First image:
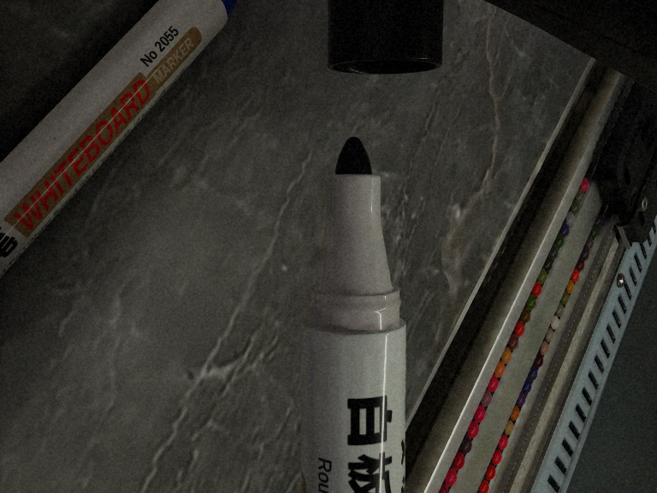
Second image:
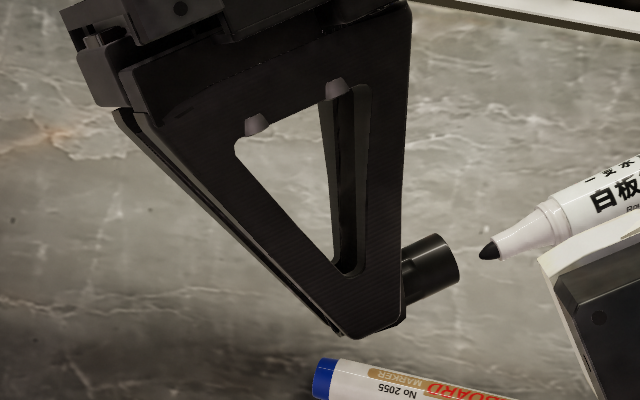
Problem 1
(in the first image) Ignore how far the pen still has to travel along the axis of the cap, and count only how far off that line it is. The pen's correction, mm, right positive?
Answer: 3.7 mm
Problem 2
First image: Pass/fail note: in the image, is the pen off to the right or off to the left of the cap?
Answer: Off to the left
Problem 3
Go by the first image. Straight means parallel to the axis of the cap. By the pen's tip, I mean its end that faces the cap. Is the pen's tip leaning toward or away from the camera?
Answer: It's leaning away from the camera.
